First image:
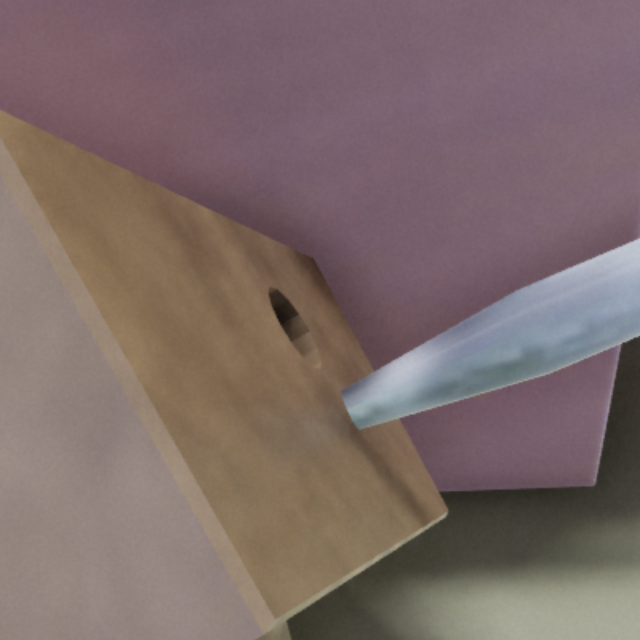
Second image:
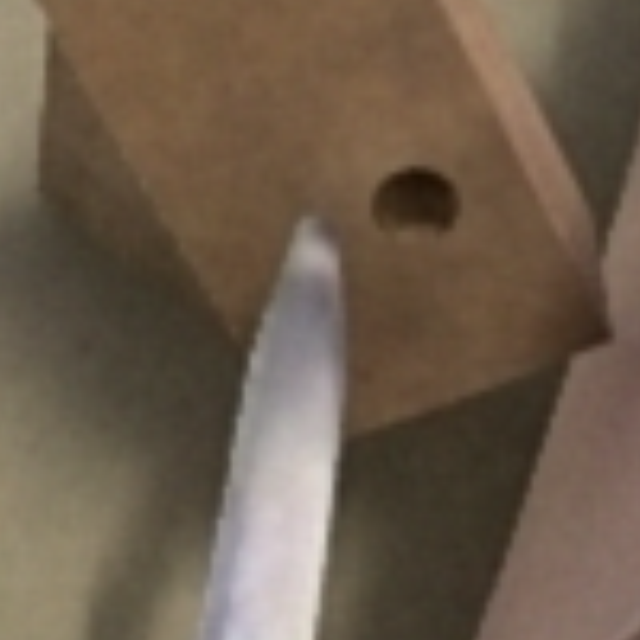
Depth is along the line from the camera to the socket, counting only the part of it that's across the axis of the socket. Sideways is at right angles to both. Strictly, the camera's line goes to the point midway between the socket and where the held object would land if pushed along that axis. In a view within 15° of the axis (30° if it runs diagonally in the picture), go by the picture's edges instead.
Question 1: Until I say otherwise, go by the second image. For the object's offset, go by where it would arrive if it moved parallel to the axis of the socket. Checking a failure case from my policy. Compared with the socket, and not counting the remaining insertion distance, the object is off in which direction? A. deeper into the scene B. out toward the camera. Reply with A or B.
A
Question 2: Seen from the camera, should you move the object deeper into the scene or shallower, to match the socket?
Shallower
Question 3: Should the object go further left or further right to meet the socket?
right
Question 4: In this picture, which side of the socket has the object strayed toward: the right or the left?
It has strayed toward the left.
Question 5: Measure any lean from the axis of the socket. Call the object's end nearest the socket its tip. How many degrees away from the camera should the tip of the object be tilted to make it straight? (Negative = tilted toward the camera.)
7°
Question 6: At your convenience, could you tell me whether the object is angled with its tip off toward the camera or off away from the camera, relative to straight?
Toward
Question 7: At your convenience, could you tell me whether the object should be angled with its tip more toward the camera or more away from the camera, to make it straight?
Away
